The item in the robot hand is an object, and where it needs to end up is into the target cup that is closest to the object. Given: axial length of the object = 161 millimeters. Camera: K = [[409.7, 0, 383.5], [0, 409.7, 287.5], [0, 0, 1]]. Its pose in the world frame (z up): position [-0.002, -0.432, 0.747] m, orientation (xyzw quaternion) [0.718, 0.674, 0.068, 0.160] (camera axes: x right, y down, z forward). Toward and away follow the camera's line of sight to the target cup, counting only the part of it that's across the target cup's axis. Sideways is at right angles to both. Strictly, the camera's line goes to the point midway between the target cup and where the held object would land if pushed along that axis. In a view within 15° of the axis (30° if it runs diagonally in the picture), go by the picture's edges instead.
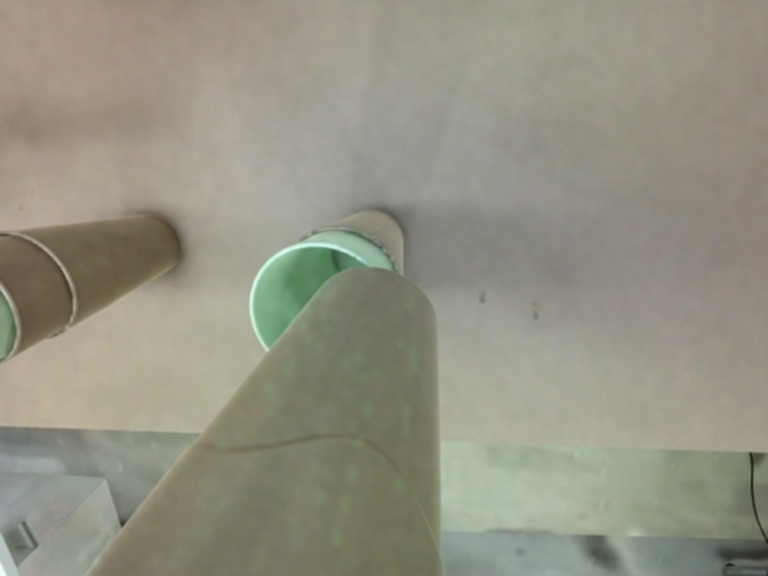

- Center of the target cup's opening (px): x=320, y=316
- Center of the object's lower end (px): x=374, y=322
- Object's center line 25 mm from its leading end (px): x=364, y=351
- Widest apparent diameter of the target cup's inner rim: 142 px
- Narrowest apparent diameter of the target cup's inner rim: 126 px
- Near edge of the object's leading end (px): x=402, y=273
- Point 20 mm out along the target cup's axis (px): x=310, y=330
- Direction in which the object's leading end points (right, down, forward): [0.17, -0.48, 0.86]
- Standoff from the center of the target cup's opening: 23.9 mm
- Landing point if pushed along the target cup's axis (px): x=380, y=305
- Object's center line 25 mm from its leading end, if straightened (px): x=366, y=343

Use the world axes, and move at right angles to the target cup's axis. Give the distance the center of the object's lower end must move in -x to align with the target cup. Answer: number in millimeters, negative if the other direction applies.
-5.3

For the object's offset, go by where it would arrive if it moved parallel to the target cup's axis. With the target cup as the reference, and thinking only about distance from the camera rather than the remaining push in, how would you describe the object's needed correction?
Further from the camera

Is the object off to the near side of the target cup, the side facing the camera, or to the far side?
near

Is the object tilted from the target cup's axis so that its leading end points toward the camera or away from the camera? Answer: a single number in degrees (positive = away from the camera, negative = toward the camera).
-11

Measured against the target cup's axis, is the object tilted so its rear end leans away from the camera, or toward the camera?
Away

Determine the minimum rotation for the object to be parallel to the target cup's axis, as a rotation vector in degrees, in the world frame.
[-4, -10, 0]

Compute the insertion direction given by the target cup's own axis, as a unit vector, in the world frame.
[0.00, 0.00, -1.00]

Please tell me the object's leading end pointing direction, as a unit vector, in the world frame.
[-0.18, 0.07, -0.98]
